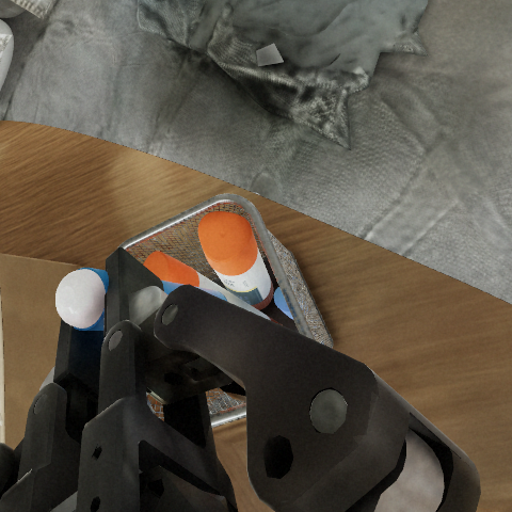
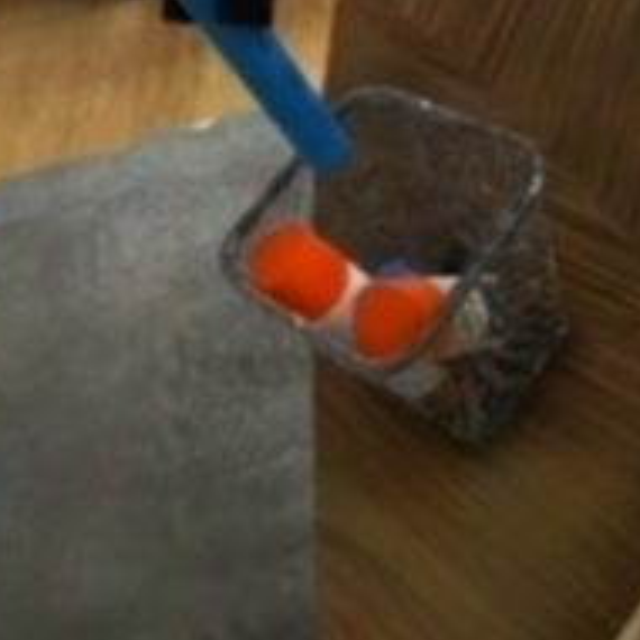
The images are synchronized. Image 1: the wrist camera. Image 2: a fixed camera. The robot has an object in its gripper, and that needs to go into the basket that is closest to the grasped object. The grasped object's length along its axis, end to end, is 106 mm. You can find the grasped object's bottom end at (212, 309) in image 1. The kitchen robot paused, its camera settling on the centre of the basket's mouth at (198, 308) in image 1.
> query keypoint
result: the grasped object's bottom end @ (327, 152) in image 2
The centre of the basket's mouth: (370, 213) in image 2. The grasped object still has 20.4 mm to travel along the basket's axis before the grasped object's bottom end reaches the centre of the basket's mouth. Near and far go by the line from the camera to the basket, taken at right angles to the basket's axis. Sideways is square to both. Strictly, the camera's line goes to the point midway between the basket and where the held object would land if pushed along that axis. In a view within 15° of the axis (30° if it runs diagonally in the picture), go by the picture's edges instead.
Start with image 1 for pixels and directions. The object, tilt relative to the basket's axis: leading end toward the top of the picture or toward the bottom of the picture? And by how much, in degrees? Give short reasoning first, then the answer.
Leading end at (212, 309)
50 mm back along its center line: (158, 304)
If it were straight, that would be at (158, 306)
The difference has a component of 1.5 px toward the top of the picture
At about 2.81 px/mm, that's 1.5 / 2.81 = 0.5 mm
Its back end leans asin(0.5 / 50) = 1° that way, so its leading end points toward the bottom of the picture
Answer: 1 degree down

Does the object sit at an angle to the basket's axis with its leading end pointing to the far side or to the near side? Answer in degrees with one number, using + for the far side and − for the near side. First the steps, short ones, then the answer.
If it were straight, the object would be seen about 24° from end-on
It's seen about 24° from end-on
Its back end leans 24 - 24 = 0°
Answer: 0

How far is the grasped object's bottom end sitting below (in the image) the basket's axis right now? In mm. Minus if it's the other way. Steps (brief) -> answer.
Leading end at (212, 309), basket at (198, 308)
Gap along the axis ≈ 20.4 mm
Pushed straight in, it lands at (229, 310)
Its miss has a component of 0.2 px toward the bottom of the picture
Scale that way ≈ 2.15 px/mm
Offset = 0.2 / 2.15 = 0.1 mm
Answer: 0.1

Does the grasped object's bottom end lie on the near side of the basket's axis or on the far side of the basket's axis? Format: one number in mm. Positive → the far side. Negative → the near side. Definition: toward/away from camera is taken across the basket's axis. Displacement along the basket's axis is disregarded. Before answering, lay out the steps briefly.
Image 1: leading end at (212, 309), basket at (198, 308)
Image 2: leading end at (327, 152), basket at (370, 213)
Let g be the gap along the axis, d the offset away from image 1's camera, and s the offset downward in image 1
s ≈ 0.1 mm
In image 1 it looks -6.5 mm out along the axis: 0.44 g + 0.9 d = -6.5
In image 2 it looks 26.3 mm out along the axis: 0.65 g - 0.76 d = 26.3
Solving: g = 20.4 mm, d = -17.2 mm
Answer: -17.2

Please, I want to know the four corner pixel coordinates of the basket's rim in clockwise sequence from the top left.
(109, 256), (239, 191), (322, 381), (153, 434)

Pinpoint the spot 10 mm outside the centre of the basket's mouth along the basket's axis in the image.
(189, 307)

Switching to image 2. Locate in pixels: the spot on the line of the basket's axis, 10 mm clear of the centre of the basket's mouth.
(360, 198)

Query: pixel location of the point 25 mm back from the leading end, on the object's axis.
(296, 111)

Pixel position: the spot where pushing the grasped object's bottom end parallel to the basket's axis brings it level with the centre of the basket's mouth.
(350, 184)

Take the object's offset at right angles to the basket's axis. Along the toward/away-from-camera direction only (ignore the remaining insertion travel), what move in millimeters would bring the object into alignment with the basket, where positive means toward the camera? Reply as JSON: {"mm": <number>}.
{"mm": 17.1}

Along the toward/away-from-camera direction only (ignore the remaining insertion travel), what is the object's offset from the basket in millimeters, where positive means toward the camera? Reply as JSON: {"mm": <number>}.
{"mm": -17.1}
